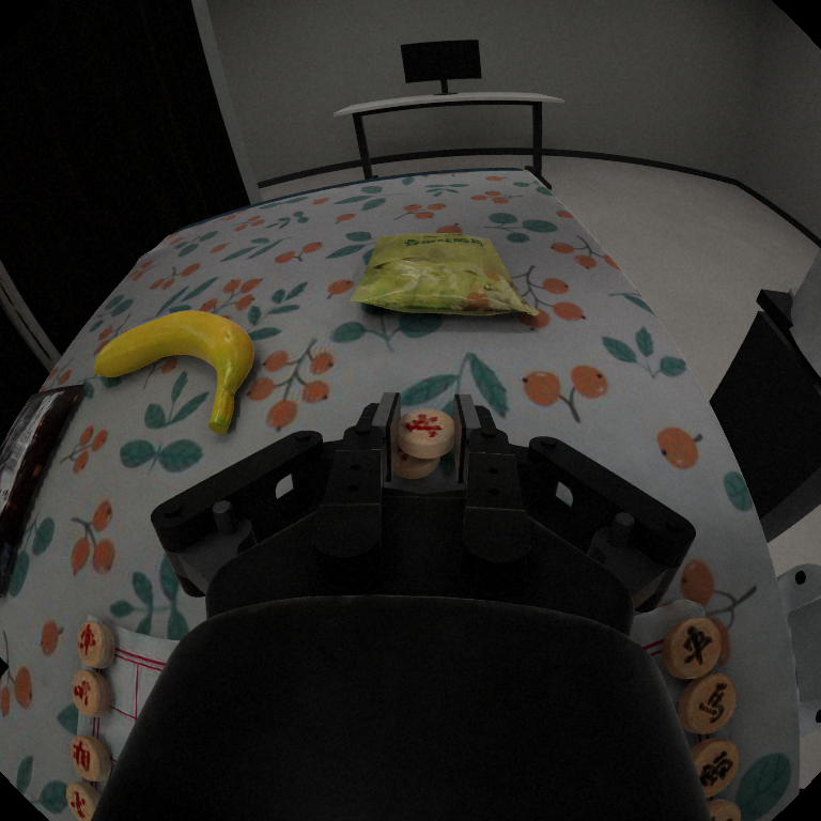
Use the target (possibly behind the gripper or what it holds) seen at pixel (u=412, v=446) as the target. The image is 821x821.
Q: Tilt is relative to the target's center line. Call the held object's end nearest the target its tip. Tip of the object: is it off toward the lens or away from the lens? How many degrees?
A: Toward the lens, 15°
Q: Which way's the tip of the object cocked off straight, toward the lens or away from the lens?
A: Toward
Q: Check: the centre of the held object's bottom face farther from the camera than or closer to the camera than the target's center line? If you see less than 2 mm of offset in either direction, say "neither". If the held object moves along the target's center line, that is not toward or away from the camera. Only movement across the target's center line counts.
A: Closer
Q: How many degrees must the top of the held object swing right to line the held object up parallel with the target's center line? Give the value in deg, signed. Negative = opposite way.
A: -8
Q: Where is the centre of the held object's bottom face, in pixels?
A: (426, 441)
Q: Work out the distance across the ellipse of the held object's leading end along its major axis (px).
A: 57 px
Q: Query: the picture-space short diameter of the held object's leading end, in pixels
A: 36 px
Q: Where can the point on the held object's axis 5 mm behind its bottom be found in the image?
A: (426, 432)
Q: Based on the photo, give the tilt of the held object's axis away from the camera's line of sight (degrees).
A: 51 degrees
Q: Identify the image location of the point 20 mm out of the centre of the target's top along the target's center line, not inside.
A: (406, 418)
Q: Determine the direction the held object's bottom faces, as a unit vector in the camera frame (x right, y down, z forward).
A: [0.01, 0.83, 0.56]
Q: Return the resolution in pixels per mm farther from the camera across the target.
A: 1.8
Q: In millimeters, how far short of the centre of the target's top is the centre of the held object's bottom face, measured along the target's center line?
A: 6.5 mm
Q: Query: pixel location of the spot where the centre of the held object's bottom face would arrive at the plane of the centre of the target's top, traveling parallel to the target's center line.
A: (427, 449)
